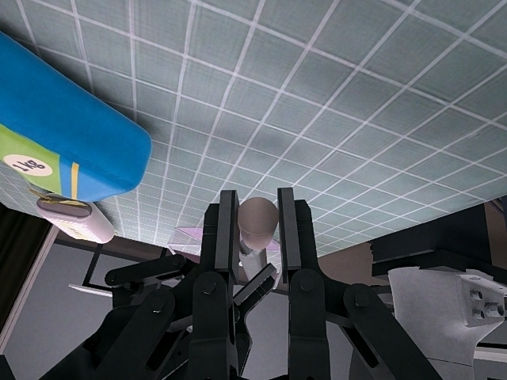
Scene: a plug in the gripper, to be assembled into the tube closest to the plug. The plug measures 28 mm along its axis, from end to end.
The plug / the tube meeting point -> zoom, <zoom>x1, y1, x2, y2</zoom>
<zoom>210, 200, 310, 300</zoom>
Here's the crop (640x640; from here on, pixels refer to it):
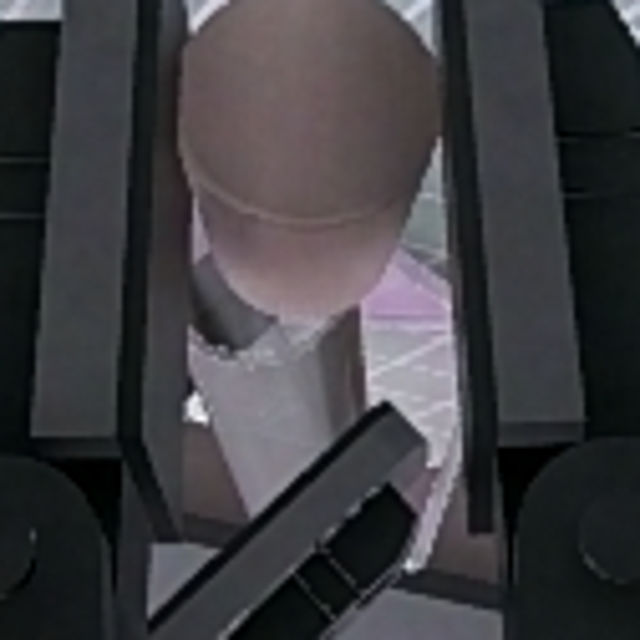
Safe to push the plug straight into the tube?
No. Tilt the plug's rear end 4 degrees left and 3 degrees to the near side, pivoting on its leading end. Move the plug 4.8 mm left and 4.4 mm to the far side. Then push it straight in.
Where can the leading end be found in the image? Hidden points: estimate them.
[302, 232]
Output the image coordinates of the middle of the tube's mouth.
[252, 261]
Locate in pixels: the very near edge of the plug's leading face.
[322, 321]
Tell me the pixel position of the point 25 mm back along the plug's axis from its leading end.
[306, 111]
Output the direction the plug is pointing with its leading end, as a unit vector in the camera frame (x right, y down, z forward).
[0.00, 0.48, 0.88]
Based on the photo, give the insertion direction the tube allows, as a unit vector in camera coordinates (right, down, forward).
[0.06, 0.42, 0.91]
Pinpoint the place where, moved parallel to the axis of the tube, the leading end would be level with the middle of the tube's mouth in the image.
[313, 296]
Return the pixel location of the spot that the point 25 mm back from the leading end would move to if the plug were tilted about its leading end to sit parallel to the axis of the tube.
[285, 132]
